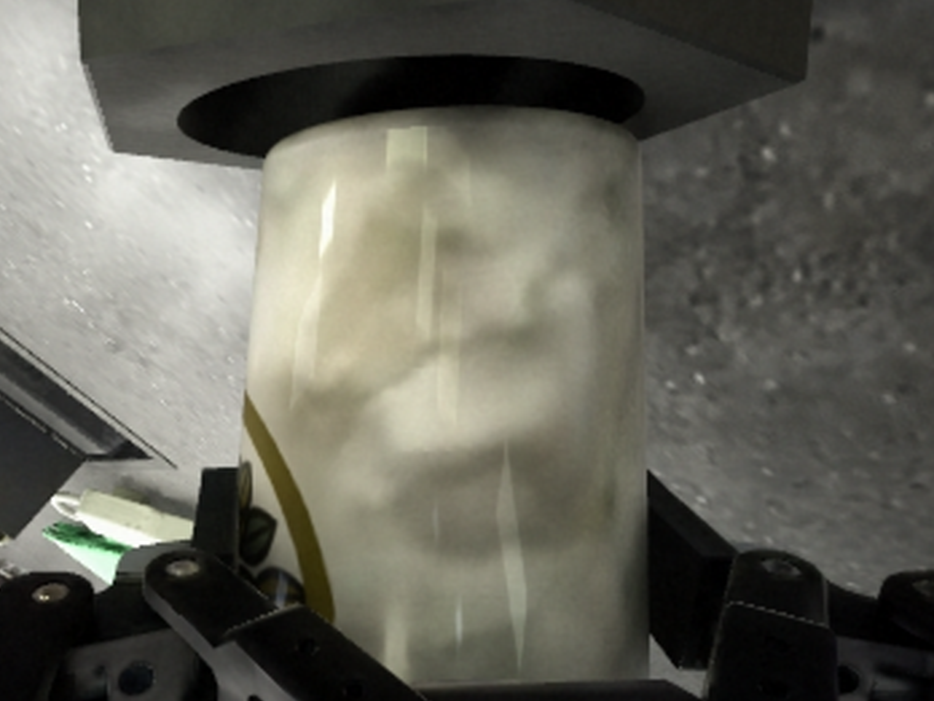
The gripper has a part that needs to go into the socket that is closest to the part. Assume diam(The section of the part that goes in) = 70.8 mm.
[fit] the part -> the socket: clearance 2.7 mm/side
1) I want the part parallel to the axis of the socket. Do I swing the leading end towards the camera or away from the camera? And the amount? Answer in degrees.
Towards, 1°
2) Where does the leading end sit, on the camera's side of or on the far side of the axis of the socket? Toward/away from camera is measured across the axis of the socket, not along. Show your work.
Leading end at [443, 149], socket at [400, 124]
Gap along the axis ≈ 2.7 mm
Pushed straight in, it lands at [443, 134]
Its miss has a component of 12.1 px away from the camera
Scale that way ≈ 1.23 px/mm
Offset = 12.1 / 1.23 = 9.8 mm
Final answer: Far side
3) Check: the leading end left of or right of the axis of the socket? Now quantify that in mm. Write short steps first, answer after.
Leading end at [443, 149], socket at [400, 124]
Gap along the axis ≈ 2.7 mm
Pushed straight in, it lands at [443, 134]
Its miss has a component of 43.8 px right
Scale that way ≈ 5.79 px/mm
Offset = 43.8 / 5.79 = 7.6 mm
Final answer: Right, 7.6 mm
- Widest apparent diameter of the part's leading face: 370 px
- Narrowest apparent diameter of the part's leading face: 79 px
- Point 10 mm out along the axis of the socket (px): [399, 184]
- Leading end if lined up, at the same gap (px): [400, 140]
